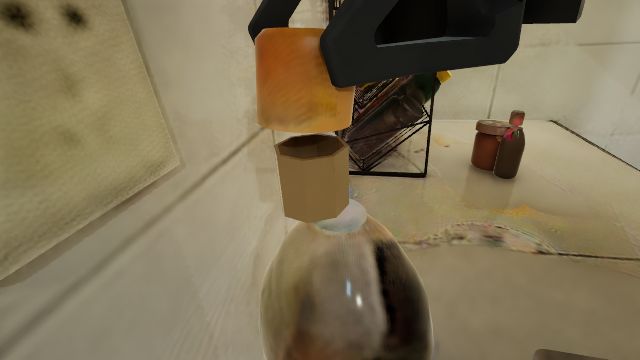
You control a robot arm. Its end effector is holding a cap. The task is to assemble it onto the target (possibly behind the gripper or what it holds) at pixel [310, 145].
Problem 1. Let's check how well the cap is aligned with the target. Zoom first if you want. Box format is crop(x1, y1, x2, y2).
crop(210, 0, 420, 210)
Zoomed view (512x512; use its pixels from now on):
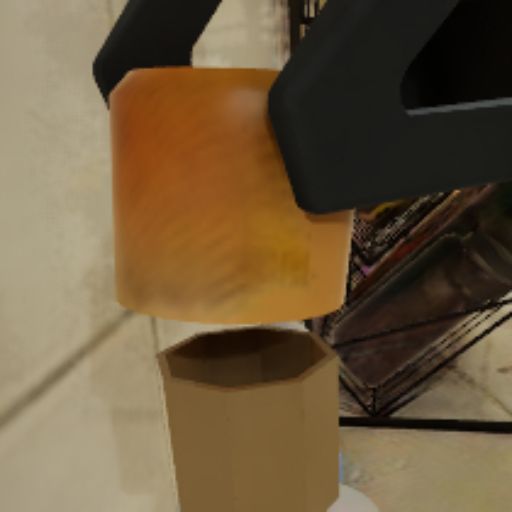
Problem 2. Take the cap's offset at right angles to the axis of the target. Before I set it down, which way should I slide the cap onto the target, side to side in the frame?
Right
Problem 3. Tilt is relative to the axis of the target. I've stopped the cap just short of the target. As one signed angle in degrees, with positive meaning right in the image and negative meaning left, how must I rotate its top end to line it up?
-5.0°
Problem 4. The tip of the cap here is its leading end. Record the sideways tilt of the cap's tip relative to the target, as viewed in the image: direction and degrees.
Left, 5.0°
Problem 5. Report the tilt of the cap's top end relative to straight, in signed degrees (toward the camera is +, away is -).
-3.7°
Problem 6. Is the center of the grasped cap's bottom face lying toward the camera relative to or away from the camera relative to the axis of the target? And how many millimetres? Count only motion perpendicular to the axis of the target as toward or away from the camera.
1 mm toward
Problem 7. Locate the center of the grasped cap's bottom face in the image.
(230, 295)
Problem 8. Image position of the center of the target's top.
(245, 355)
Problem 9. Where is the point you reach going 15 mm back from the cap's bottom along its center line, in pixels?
(231, 187)
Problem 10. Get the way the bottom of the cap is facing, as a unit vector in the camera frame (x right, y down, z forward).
[-0.03, 0.92, 0.40]
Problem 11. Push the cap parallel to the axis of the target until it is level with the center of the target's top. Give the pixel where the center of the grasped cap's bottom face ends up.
(235, 358)
